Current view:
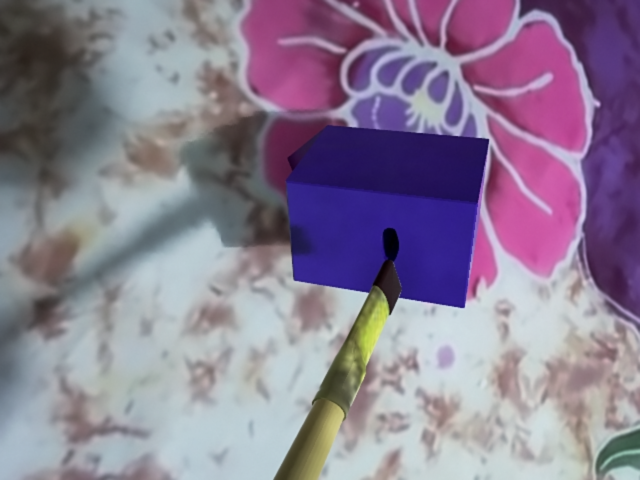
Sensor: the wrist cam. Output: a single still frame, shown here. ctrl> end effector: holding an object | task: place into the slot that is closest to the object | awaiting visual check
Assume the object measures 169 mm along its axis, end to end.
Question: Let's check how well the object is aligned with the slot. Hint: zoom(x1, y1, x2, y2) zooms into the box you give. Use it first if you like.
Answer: zoom(270, 210, 490, 430)
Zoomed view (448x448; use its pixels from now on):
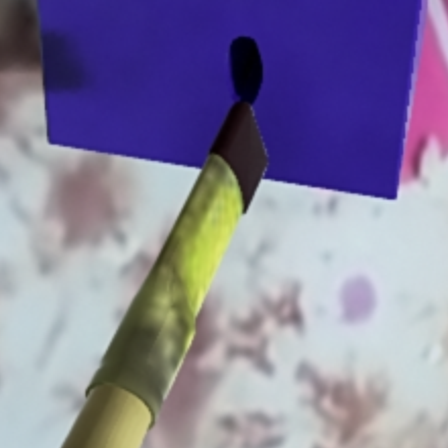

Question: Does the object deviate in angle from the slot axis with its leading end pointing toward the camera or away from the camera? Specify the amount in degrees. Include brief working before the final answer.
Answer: Leading end at [251, 130]
30 mm back along its center line: [161, 319]
If it were straight, that would be at [190, 306]
The difference has a component of 25.3 px away from the camera
At about 6.87 px/mm, that's 25.3 / 6.87 = 3.7 mm
Its tail end leans asin(3.7 / 30) = 7° that way, so its leading end points toward the camera
Final answer: 7° toward

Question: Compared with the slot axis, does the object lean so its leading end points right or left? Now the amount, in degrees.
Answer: 4° right

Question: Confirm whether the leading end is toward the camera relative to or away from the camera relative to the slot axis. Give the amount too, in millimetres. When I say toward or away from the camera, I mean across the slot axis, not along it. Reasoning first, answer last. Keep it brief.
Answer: Leading end at [251, 130], slot at [243, 71]
Gap along the axis ≈ 16.8 mm
Pushed straight in, it lands at [277, 55]
Its miss has a component of 27.1 px toward the camera
Scale that way ≈ 6.26 px/mm
Offset = 27.1 / 6.26 = 4.3 mm
Final answer: 4.3 mm toward
